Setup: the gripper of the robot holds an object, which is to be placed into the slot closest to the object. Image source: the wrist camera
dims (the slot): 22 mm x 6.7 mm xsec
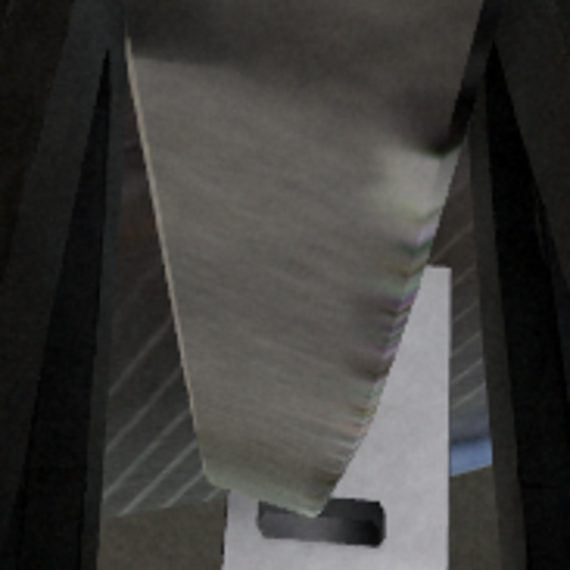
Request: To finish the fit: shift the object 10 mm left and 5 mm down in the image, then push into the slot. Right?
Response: Not yet. That move goes the wrong way. Swing the object's tail end 4° up in the image, pivoting on its leading end. Roll it 11° counterclockwise, as seen from its tail end. Move the object 10 mm right and 5 mm down in the image. Then push it straight in.
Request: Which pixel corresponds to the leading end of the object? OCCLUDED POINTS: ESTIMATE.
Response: (263, 484)
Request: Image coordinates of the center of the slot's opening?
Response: (321, 518)
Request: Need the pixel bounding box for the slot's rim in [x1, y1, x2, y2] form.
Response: [257, 491, 385, 547]
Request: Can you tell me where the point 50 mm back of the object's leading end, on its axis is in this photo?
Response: (264, 449)
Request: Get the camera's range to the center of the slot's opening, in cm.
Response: 34.9 cm
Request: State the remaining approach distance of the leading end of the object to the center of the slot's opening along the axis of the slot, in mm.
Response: Can't tell exactly when looking along the axis: probably 0 to 9 mm. A look from the side would help.
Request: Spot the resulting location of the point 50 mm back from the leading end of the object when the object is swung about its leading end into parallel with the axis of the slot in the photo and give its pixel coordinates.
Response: (260, 425)
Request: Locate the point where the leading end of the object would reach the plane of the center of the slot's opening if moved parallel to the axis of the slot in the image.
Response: (263, 486)
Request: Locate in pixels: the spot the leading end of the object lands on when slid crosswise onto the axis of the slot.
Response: (321, 517)
